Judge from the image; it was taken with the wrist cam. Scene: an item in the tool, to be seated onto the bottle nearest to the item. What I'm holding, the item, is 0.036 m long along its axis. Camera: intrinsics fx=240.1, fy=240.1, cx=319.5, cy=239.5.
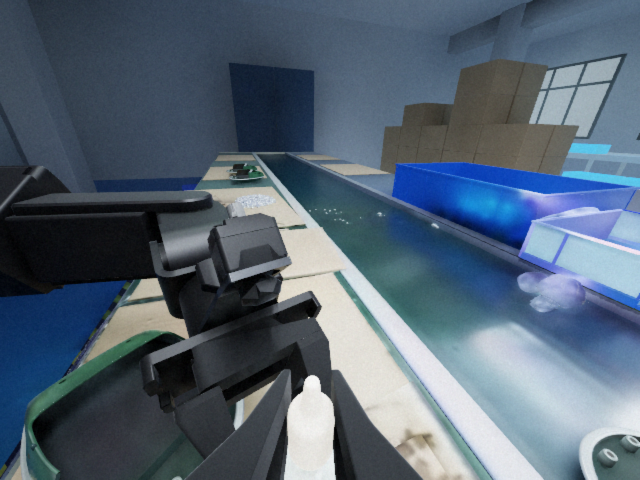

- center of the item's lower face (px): (310, 441)
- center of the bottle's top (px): (306, 458)
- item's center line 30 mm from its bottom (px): (309, 391)
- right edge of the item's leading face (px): (333, 440)
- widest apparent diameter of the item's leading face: 55 px
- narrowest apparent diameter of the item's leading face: 46 px
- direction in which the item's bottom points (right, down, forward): [0.00, 0.90, 0.44]
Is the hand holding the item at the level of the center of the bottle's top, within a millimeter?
no
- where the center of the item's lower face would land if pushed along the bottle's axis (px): (310, 462)
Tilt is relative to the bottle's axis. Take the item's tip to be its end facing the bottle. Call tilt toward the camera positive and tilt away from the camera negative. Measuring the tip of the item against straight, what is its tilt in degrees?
-1.7°
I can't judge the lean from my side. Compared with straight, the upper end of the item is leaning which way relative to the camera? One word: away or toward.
toward
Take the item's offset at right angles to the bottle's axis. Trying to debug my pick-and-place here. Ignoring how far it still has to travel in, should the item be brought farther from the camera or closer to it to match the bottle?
Farther
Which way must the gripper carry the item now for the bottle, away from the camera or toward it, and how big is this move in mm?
Away from the camera, 1.7 mm.
